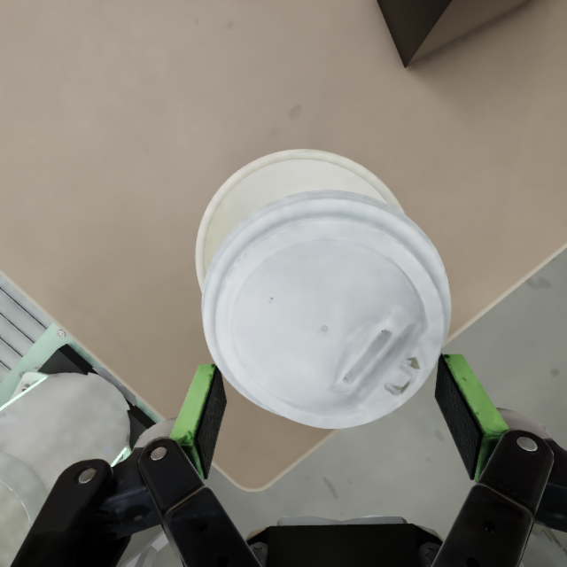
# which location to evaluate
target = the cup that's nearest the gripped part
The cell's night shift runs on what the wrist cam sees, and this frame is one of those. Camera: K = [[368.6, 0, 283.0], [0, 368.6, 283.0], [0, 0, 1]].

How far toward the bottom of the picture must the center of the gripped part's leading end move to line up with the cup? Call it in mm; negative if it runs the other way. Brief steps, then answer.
Leading end at (322, 315), cup at (302, 265)
Gap along the axis ≈ 12.9 mm
Pushed straight on, it lands at (322, 305)
Its miss has a component of 40.5 px toward the bottom of the picture
Scale that way ≈ 2.39 px/mm
Offset = 40.5 / 2.39 = 16.9 mm
So: -16.9

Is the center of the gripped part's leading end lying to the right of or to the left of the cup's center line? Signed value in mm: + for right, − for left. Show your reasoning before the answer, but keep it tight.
Leading end at (322, 315), cup at (302, 265)
Gap along the axis ≈ 12.9 mm
Pushed straight on, it lands at (322, 305)
Its miss has a component of 19.8 px right
Scale that way ≈ 2.46 px/mm
Offset = 19.8 / 2.46 = 8.0 mm
So: 8.0

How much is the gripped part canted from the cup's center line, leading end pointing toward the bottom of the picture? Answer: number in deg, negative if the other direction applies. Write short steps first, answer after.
Leading end at (322, 315)
10 mm back along its center line: (324, 327)
If it were straight, that would be at (323, 323)
The difference has a component of 3.9 px toward the bottom of the picture
At about 2.7 px/mm, that's 3.9 / 2.7 = 1.4 mm
Its back end leans asin(1.4 / 10) = 8° that way, so its leading end points toward the top of the picture
So: -8

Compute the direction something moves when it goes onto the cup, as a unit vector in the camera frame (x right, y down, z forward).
[0.08, -0.22, 0.97]

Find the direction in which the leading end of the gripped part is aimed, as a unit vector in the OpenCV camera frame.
[0.05, -0.36, 0.93]
